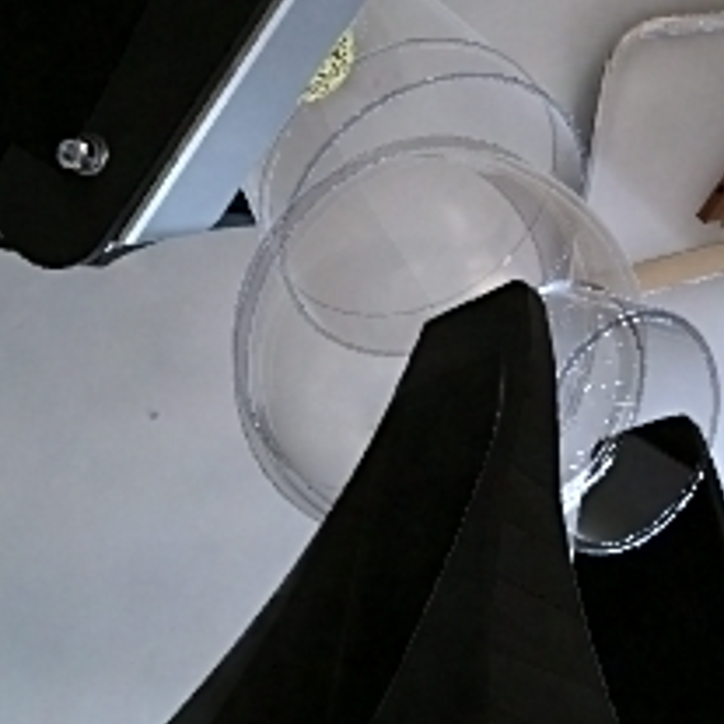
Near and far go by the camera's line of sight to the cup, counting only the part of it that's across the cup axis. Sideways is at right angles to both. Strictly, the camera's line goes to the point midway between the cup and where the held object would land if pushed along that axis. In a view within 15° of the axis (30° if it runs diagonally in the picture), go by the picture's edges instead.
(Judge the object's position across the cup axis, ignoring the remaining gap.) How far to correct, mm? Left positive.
-21 mm

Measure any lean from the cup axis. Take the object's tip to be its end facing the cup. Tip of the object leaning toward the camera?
No

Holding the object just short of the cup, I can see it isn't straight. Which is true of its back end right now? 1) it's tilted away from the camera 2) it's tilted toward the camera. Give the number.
2

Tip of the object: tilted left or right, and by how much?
Left by 18°

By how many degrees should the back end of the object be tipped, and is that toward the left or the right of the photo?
18°, toward the left.
